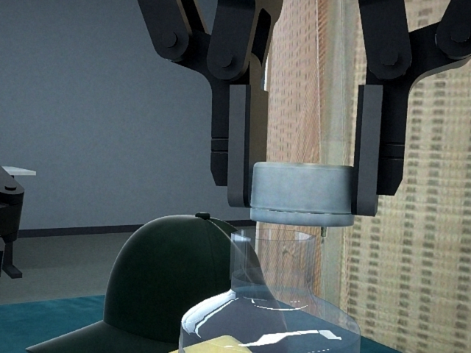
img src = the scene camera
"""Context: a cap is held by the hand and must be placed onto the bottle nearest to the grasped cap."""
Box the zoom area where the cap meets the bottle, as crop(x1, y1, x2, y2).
crop(210, 110, 420, 320)
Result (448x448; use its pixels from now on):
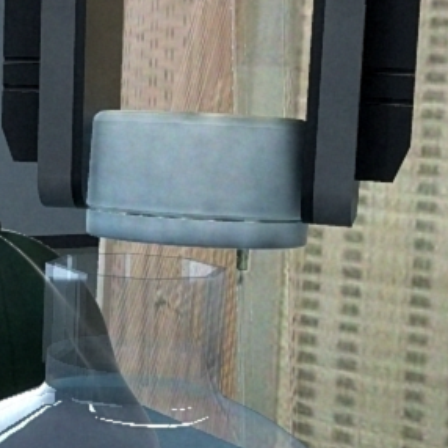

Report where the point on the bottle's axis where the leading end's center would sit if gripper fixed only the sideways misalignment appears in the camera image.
(138, 236)

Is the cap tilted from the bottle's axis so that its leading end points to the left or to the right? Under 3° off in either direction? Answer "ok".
ok

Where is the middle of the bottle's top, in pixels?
(137, 265)

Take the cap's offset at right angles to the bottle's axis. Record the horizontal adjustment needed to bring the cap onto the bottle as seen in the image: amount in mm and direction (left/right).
8 mm left

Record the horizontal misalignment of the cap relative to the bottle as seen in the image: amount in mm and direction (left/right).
8 mm right

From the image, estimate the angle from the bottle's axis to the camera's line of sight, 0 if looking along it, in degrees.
82

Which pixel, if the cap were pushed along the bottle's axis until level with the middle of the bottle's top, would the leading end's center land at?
(194, 268)

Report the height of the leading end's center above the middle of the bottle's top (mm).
4

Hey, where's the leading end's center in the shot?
(195, 238)

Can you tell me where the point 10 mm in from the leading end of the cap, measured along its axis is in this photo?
(198, 169)

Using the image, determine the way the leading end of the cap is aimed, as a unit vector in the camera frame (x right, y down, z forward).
[-0.05, 1.00, 0.00]

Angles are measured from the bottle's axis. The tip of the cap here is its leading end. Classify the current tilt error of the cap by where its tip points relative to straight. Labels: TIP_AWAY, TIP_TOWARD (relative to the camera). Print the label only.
TIP_TOWARD
